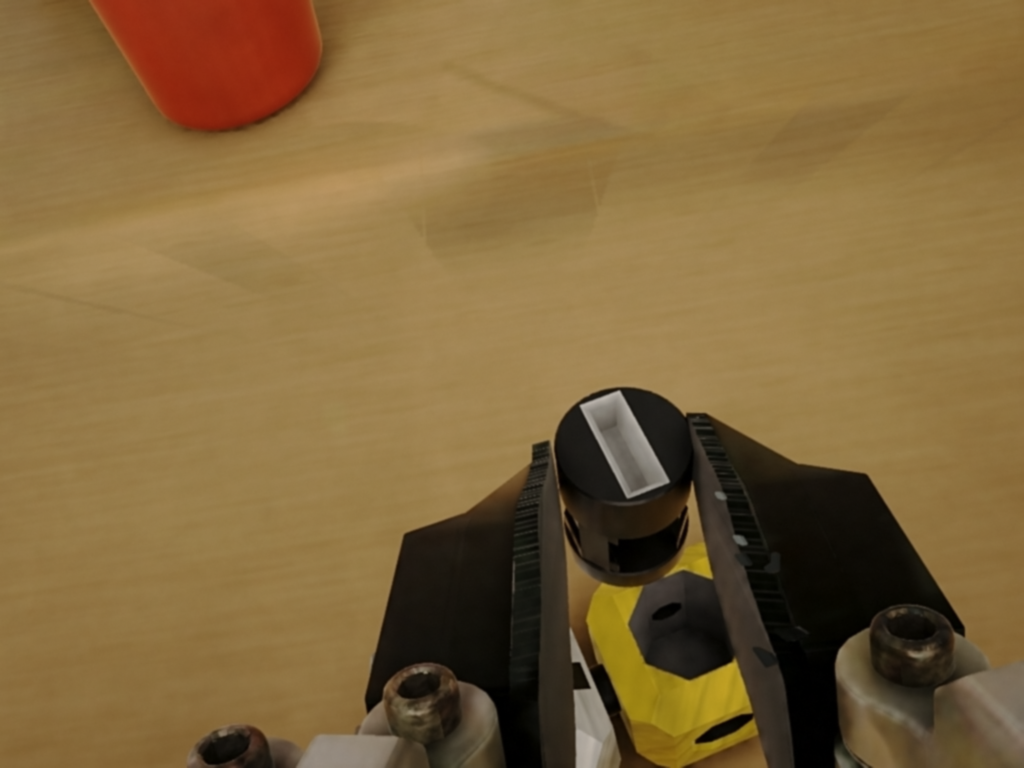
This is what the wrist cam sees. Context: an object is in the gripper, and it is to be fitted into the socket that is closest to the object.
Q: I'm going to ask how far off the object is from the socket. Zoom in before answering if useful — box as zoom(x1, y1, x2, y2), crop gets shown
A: zoom(430, 340, 820, 730)
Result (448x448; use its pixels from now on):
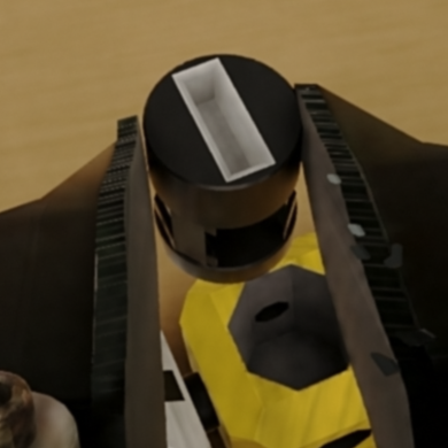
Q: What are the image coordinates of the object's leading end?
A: (225, 226)
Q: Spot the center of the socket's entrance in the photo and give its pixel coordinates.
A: (294, 324)
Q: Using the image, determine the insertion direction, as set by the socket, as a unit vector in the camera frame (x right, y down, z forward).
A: [0.16, 0.57, 0.80]
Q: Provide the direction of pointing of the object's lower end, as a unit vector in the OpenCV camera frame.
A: [0.10, 0.57, 0.81]
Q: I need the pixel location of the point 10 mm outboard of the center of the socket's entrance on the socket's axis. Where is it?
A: (292, 295)
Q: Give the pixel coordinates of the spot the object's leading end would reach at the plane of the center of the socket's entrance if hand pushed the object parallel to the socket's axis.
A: (240, 323)
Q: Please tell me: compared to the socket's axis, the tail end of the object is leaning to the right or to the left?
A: right
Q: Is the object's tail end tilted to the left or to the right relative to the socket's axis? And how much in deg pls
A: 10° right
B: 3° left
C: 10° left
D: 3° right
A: D
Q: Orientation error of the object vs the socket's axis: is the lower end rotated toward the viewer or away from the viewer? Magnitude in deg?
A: 0°
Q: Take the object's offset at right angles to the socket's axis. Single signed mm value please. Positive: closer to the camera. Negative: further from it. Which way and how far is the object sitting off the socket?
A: -0.7
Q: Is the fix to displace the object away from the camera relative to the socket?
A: No
